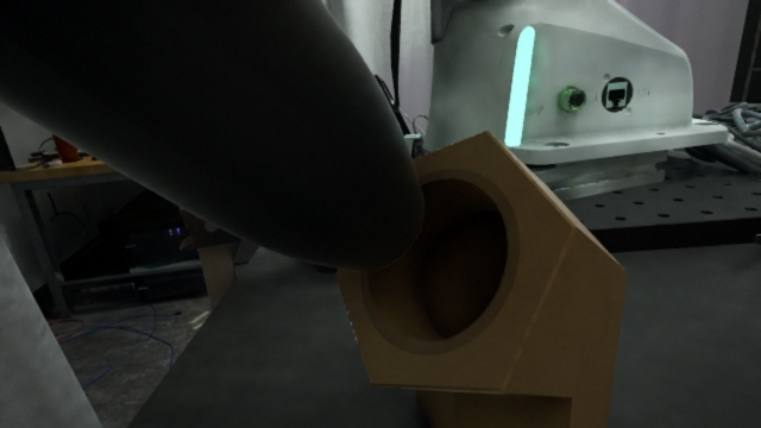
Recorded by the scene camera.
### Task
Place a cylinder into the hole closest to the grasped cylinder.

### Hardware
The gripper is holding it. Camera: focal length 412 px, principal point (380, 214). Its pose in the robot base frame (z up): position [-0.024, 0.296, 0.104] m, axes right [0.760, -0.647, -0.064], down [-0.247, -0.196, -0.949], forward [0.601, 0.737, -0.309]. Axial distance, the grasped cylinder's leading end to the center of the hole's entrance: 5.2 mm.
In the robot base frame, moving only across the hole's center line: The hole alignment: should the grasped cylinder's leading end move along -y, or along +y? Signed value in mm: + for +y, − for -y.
-13.1
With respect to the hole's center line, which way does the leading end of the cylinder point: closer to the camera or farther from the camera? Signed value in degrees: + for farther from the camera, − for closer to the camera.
5
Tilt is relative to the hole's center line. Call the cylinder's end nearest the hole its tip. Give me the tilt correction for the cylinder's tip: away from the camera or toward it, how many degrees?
Toward the camera, 5°
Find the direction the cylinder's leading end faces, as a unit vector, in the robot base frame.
[0.69, 0.10, -0.71]
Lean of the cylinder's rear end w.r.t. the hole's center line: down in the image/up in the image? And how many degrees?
12° up
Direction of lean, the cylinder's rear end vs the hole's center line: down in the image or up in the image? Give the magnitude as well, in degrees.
12° up
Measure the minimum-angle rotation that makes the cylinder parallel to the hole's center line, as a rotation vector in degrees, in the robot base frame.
[-3, -12, -5]
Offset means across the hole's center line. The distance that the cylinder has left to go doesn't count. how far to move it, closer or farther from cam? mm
closer, 13.2 mm
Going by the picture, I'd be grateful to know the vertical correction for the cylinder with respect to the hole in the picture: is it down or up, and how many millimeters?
Down, 1.7 mm
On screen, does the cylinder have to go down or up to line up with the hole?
Down
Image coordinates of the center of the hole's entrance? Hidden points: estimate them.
(428, 255)
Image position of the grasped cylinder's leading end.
(379, 224)
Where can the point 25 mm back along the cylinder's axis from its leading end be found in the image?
(312, 163)
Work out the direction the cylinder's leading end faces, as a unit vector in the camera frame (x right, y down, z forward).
[0.51, 0.49, 0.71]
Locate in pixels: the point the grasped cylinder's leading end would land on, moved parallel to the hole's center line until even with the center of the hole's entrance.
(393, 231)
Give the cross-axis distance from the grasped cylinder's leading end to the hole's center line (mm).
13.3
